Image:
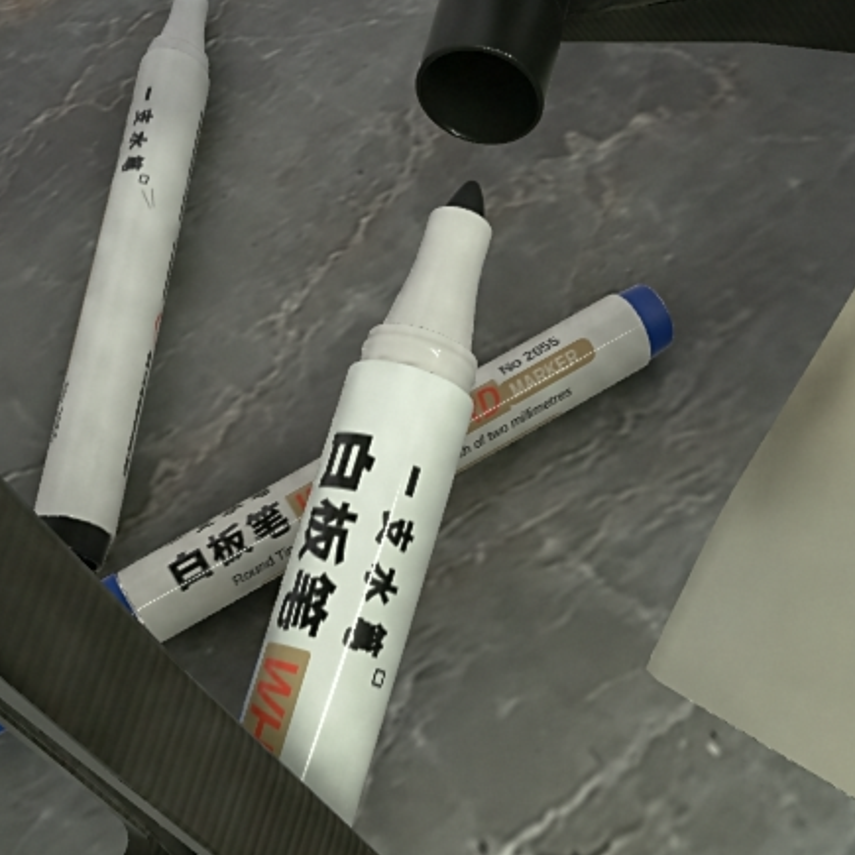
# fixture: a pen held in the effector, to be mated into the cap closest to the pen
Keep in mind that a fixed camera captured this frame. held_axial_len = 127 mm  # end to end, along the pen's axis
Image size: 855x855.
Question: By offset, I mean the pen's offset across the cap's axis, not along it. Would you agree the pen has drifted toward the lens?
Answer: No
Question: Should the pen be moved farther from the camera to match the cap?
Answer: No
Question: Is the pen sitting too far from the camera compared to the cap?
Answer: Yes
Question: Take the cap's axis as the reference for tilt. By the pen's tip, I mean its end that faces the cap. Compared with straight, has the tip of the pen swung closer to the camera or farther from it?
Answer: closer
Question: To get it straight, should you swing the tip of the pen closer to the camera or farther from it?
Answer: farther
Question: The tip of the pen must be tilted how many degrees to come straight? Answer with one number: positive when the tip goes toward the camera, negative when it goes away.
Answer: -9°
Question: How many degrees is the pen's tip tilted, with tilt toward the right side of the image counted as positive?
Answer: 2°
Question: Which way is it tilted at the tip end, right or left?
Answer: right
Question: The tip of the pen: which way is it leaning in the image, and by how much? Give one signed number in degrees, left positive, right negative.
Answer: -2°
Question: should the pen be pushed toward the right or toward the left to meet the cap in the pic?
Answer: toward the left
